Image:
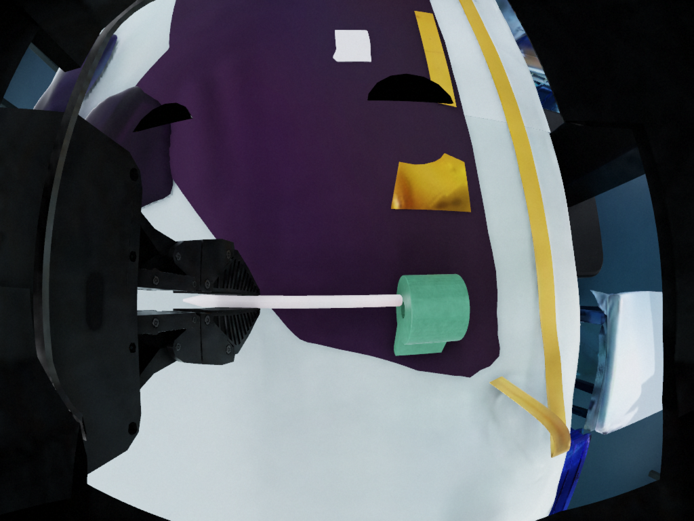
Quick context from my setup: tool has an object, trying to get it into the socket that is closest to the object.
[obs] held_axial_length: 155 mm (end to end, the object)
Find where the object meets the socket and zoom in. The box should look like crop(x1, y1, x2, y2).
crop(340, 250, 440, 350)
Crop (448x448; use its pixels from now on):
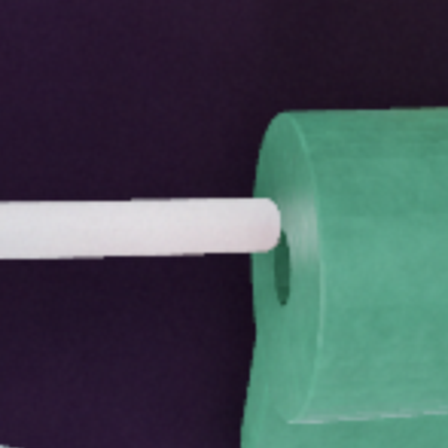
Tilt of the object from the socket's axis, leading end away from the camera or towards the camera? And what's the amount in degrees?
Away, 9°
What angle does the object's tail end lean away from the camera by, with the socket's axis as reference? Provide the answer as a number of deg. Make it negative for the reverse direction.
-9
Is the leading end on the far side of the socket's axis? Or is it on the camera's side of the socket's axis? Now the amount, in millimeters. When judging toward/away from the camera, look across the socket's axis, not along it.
Unclear from this view: probably between 4 mm to the camera's side and 5 mm to the far side. A closer look or another angle would help.
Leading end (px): [272, 224]
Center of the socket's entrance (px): [282, 268]
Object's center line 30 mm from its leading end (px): [92, 229]
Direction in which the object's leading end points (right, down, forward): [0.98, 0.01, 0.19]
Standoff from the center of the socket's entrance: 1 mm
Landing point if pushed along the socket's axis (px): [278, 224]
